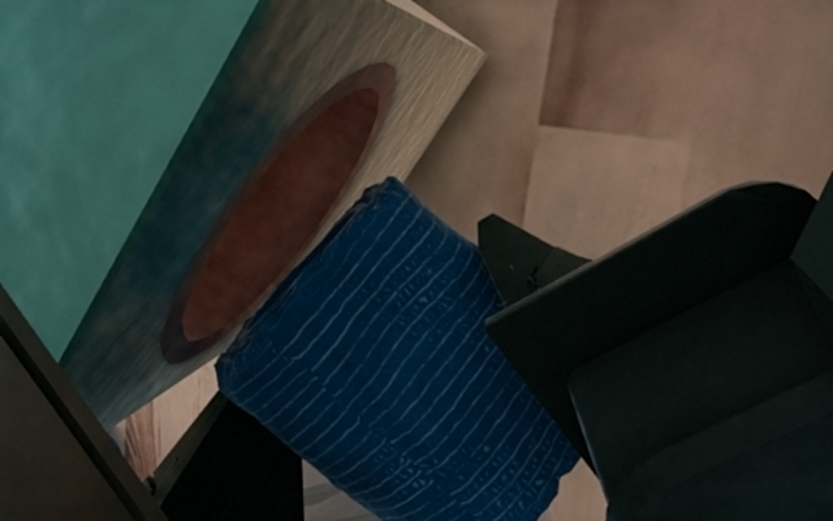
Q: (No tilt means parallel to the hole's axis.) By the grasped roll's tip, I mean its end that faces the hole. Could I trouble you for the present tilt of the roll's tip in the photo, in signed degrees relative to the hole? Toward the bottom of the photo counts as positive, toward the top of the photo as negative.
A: -5.5°
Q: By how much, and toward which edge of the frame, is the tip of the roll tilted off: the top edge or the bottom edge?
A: 5.5° toward the top edge
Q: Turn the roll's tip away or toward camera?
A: away
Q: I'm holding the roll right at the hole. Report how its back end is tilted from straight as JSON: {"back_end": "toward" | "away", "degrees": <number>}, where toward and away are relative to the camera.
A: {"back_end": "away", "degrees": 13.3}
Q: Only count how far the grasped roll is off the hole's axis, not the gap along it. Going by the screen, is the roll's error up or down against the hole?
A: The error is down on the screen.
